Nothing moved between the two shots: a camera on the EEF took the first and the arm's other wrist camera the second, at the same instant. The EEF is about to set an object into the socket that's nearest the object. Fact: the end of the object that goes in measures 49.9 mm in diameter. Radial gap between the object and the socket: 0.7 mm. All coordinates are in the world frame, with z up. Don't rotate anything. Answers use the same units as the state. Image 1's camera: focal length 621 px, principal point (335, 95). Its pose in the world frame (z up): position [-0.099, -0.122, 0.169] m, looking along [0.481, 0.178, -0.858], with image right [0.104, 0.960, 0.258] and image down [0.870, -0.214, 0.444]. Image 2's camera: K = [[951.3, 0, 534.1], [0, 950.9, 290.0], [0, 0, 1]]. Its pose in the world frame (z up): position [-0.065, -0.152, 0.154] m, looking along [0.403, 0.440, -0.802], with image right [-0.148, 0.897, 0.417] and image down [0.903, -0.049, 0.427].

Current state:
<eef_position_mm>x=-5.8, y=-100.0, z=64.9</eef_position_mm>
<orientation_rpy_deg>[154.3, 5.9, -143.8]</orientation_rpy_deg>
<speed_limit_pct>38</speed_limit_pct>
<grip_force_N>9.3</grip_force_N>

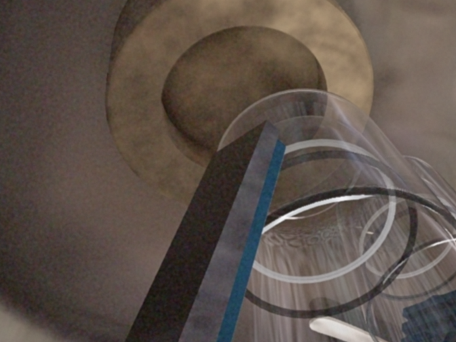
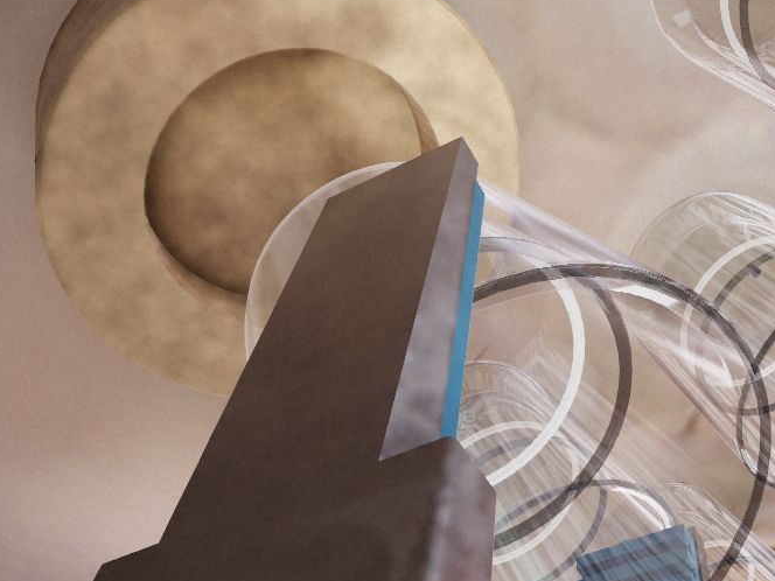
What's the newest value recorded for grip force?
9.3 N
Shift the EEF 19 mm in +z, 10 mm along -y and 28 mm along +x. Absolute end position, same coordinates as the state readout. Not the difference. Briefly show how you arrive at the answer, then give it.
Now at x=-5.8, y=-100.0, z=64.9
Move by x=28.0, y=-10.0, z=19.0
x: -5.8 + 28.0 = 22.2
y: -100.0 - 10.0 = -110.0
z: 64.9 + 19.0 = 83.9
So: x=22.2, y=-110.0, z=83.9
